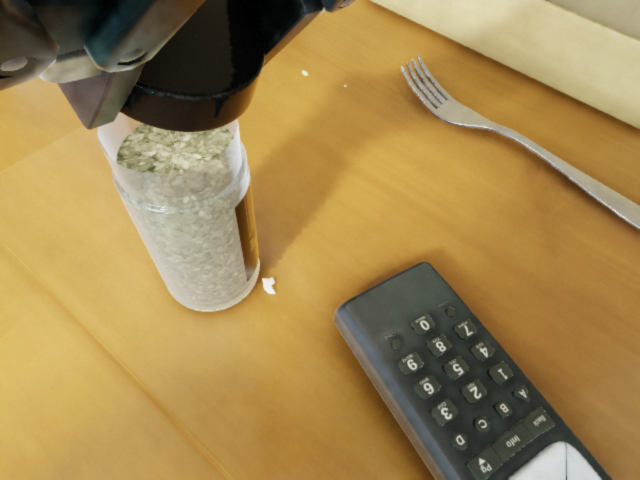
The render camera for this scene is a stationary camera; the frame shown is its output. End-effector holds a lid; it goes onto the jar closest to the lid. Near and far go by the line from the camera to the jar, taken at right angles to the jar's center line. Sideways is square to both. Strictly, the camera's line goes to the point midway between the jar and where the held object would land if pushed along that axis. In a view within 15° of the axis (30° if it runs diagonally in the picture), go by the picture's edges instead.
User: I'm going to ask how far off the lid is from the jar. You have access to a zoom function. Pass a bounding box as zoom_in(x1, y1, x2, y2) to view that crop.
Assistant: zoom_in(10, 0, 320, 310)
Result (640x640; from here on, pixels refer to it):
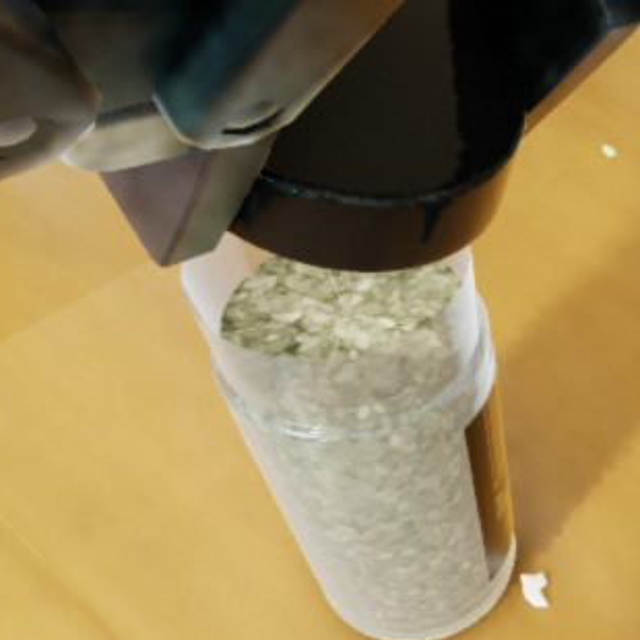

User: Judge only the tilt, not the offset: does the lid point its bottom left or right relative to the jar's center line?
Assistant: left

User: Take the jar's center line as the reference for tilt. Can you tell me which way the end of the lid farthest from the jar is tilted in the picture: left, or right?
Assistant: Right

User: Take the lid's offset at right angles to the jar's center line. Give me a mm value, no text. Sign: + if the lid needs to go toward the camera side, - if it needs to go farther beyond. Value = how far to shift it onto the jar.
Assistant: 6.0

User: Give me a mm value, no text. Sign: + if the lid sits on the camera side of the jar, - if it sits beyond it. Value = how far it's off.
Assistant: -6.0

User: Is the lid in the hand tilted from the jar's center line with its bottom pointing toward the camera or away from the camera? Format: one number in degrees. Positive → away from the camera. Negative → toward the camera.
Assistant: 12
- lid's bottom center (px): (340, 135)
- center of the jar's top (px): (347, 314)
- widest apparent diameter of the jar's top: 251 px
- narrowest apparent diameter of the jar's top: 171 px
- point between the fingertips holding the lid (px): (315, 138)
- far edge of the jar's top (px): (327, 236)
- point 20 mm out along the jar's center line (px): (314, 206)
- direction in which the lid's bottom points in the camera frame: [-0.35, 0.42, 0.83]
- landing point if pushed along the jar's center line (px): (376, 281)
